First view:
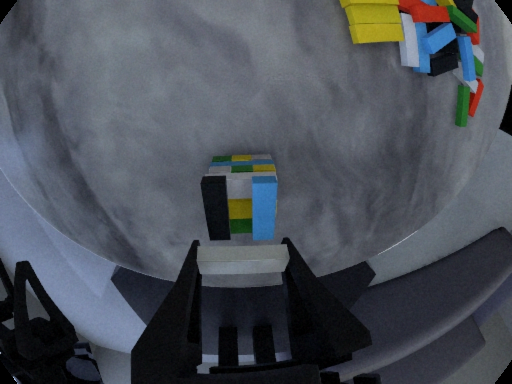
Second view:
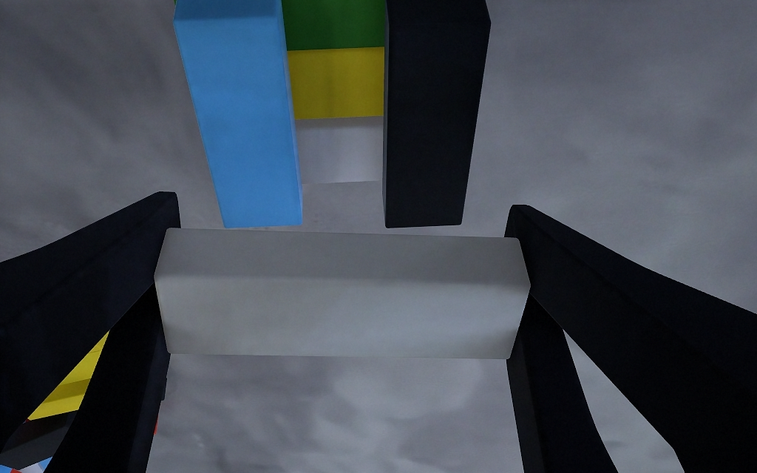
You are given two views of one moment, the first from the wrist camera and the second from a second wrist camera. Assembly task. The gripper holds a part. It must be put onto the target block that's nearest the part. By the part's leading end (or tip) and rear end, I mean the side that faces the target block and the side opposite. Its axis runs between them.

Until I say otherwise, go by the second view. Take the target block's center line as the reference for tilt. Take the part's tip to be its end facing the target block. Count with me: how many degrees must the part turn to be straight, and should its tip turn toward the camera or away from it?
10.1 degrees, toward the camera.
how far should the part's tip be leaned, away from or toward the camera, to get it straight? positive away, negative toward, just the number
-10.1°
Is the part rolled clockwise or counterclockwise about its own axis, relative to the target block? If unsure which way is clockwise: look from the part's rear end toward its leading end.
clockwise
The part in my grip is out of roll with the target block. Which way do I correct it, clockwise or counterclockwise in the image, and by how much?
Counterclockwise, by 3.8°.
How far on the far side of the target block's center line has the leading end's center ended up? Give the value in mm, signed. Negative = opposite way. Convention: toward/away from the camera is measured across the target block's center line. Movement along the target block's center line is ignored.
0
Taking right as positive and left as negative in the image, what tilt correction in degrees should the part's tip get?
-1.6°
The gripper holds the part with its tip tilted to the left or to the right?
The tip is tilted to the right.
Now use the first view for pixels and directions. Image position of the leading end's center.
[242, 252]
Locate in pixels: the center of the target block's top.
[240, 210]
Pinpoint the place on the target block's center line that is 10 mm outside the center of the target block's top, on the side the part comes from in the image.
[240, 219]
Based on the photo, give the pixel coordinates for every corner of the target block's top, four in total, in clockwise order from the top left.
[228, 201], [252, 201], [252, 218], [229, 219]
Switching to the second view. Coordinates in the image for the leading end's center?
[343, 271]
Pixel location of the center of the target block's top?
[337, 86]
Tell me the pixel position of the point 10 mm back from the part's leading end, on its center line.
[343, 320]
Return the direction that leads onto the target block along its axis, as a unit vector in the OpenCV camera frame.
[-0.06, -0.78, 0.62]
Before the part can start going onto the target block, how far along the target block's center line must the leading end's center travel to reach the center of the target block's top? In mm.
42 mm
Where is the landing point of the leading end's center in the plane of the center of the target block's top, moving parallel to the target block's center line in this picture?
[336, 87]
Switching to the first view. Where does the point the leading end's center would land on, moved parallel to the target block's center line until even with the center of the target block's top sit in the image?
[240, 210]
